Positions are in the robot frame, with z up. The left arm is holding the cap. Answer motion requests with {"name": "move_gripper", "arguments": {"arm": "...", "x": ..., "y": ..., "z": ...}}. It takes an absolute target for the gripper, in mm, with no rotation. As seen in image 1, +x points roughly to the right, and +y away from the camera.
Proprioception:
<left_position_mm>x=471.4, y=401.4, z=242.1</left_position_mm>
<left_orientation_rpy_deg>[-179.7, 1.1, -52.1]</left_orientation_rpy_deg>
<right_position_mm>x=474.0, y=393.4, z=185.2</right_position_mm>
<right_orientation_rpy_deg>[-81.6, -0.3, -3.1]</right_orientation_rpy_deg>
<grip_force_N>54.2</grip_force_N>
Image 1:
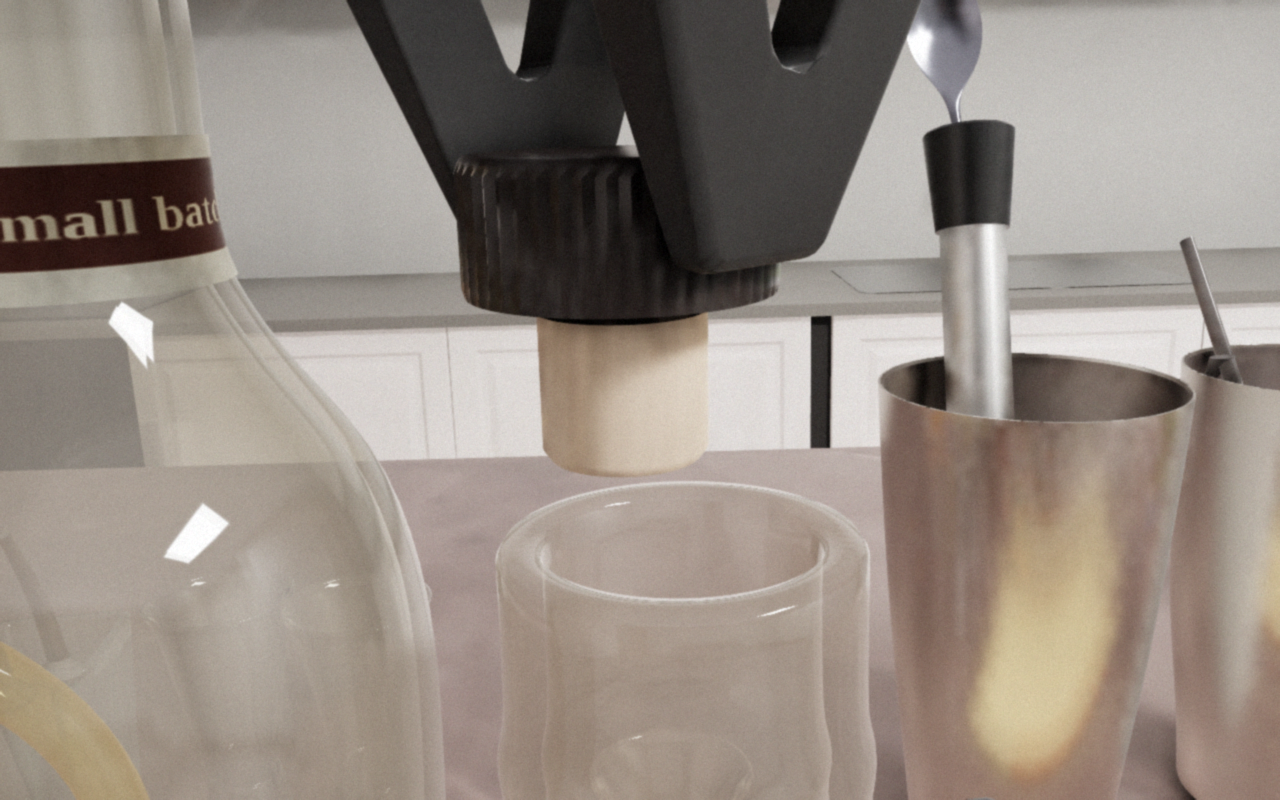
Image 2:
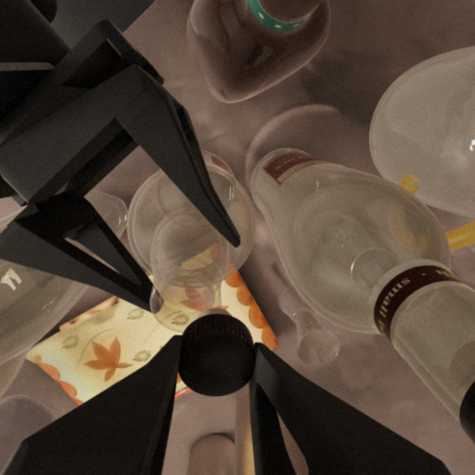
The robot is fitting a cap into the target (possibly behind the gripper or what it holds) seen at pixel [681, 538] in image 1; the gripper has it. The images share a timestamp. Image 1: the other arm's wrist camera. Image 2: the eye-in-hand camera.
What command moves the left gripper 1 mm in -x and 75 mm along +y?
{"name": "move_gripper", "arguments": {"arm": "left", "x": 470.4, "y": 476.4, "z": 242.1}}
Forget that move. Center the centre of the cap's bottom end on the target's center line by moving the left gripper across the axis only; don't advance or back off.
{"name": "move_gripper", "arguments": {"arm": "left", "x": 475.1, "y": 387.3, "z": 242.1}}
